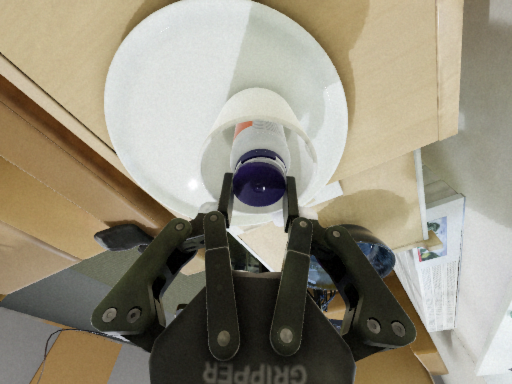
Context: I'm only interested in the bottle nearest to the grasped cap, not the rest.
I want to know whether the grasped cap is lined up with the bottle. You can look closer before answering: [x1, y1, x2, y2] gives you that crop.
[200, 120, 300, 220]
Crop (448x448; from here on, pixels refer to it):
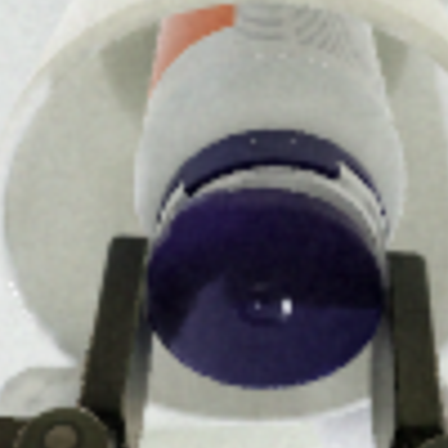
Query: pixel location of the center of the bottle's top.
(272, 267)
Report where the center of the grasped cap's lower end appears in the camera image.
(262, 285)
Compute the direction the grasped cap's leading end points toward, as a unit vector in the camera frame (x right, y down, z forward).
[0.03, -0.65, 0.76]
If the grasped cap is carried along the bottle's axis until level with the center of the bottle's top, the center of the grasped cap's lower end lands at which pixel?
(262, 276)
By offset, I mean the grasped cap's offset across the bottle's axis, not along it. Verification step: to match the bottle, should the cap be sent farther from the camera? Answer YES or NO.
NO
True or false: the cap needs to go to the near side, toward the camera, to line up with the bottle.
True
